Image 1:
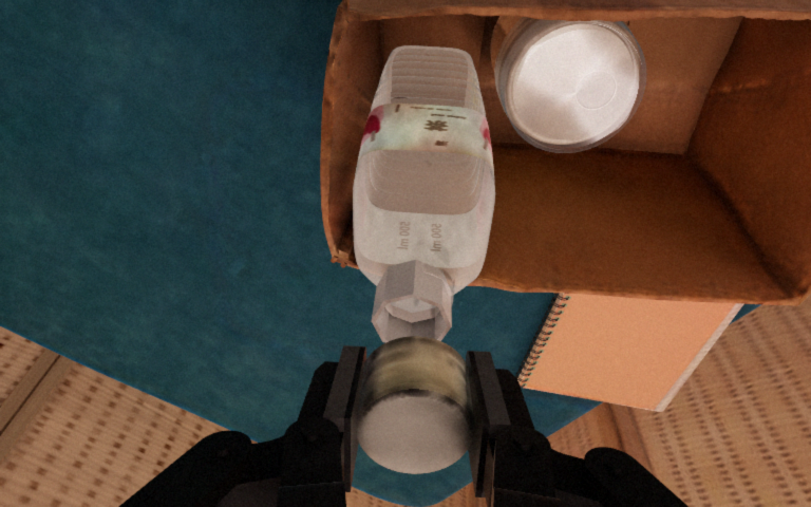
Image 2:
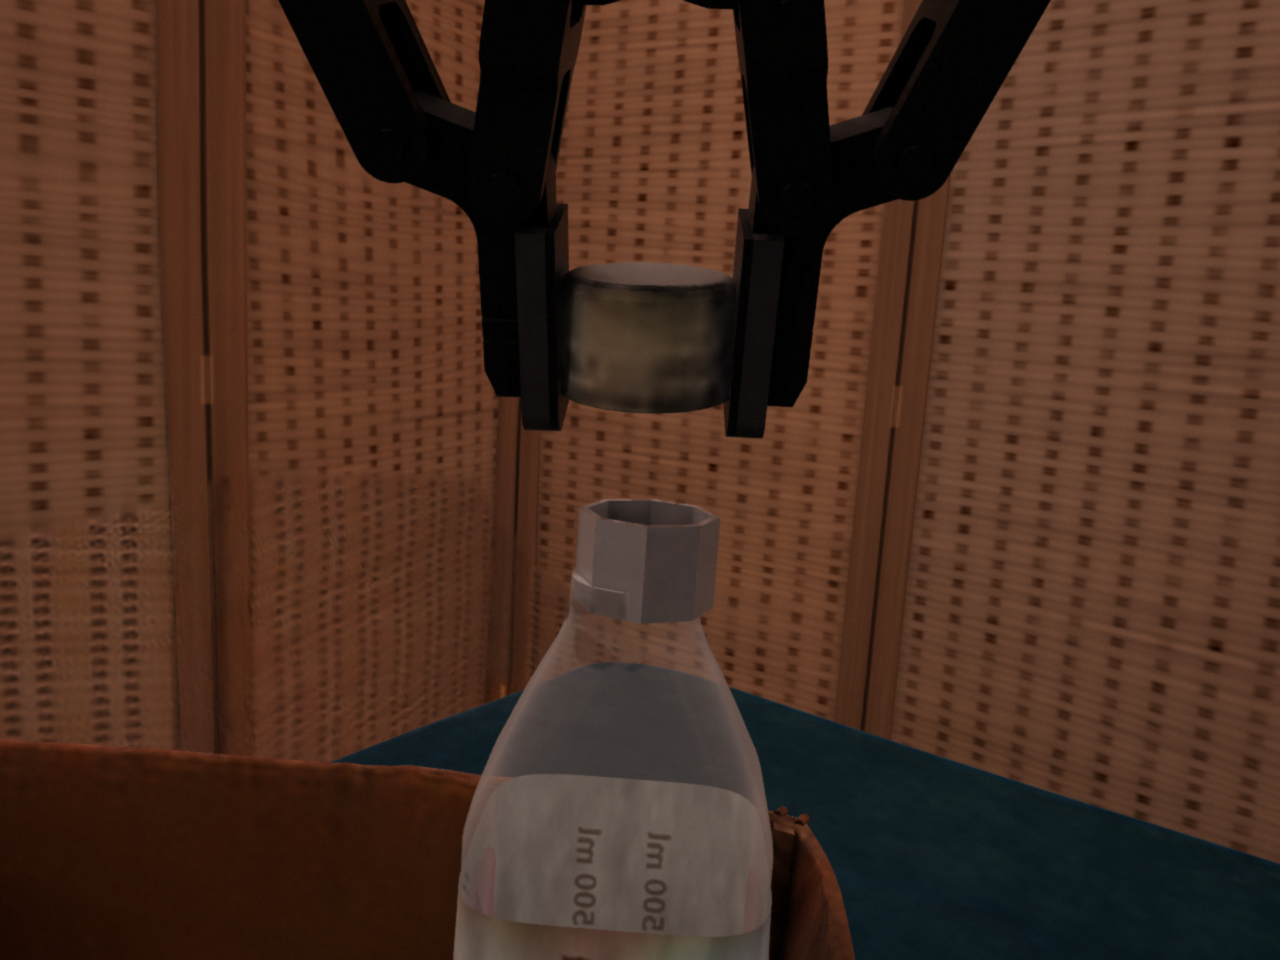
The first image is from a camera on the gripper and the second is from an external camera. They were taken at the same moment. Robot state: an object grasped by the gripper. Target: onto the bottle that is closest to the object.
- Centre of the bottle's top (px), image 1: (411, 323)
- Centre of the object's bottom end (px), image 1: (415, 380)
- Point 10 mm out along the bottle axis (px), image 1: (410, 346)
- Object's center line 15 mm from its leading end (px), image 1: (415, 417)
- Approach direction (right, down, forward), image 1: [0.05, -0.60, 0.80]
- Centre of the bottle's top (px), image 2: (649, 511)
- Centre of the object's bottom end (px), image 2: (645, 389)
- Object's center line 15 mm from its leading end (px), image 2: (648, 308)
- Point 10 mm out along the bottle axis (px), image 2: (652, 459)
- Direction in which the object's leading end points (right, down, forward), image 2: [-0.03, 0.94, 0.34]
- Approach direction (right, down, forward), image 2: [-0.06, 0.98, 0.17]
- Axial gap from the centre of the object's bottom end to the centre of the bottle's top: 22.9 mm
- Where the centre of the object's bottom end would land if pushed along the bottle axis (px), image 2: (638, 510)
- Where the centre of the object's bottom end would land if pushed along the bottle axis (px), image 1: (417, 325)
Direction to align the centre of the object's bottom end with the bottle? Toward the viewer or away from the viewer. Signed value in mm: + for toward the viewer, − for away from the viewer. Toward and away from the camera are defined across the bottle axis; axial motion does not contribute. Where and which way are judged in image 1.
+0.5
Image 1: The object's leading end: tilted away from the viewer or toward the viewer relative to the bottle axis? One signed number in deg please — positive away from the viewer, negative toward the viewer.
+10
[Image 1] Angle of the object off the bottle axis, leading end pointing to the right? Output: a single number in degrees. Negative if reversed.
-2
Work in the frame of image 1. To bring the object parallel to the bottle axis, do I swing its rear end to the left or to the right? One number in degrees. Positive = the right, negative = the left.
-2
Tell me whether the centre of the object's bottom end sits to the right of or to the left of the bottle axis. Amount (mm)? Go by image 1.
Right, 2.1 mm
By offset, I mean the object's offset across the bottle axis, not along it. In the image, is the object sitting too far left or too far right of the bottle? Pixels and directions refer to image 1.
Right
